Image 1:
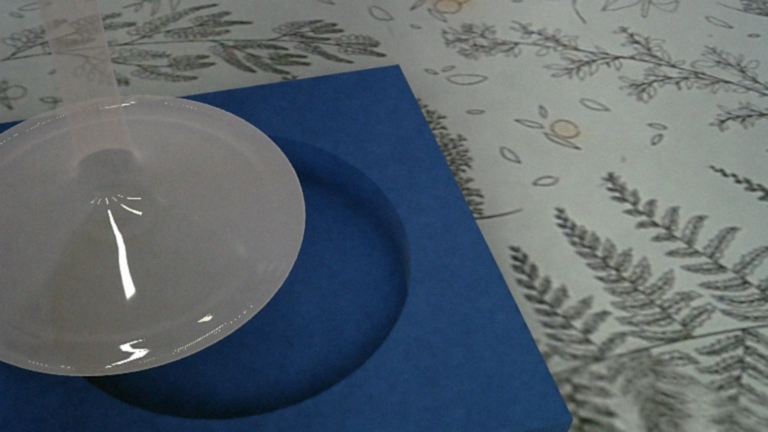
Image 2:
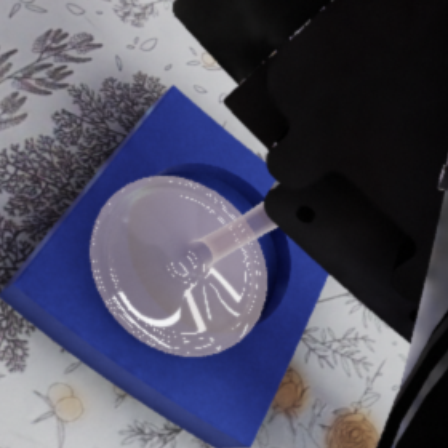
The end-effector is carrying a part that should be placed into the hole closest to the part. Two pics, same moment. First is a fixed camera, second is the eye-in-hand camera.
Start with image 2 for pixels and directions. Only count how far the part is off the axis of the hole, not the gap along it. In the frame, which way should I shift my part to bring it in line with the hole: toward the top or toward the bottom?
top
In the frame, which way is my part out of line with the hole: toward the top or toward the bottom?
bottom
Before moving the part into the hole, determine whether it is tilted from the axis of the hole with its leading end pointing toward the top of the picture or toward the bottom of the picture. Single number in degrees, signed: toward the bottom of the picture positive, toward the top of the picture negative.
0
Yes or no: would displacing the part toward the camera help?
No
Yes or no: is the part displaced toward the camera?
Yes
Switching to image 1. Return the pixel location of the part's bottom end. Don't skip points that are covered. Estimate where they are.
(121, 222)
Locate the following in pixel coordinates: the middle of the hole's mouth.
(229, 256)
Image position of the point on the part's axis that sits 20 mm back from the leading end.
(102, 144)
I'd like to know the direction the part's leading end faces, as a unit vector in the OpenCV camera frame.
[-0.05, 0.68, 0.73]
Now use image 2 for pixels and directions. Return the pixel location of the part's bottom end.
(180, 265)
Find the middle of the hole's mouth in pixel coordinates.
(213, 246)
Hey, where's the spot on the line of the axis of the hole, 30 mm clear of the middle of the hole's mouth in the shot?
(252, 224)
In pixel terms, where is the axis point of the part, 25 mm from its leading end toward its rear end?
(212, 247)
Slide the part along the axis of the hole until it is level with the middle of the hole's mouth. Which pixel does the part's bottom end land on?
(173, 268)
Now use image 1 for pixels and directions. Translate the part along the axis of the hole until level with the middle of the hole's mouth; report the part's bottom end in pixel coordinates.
(126, 243)
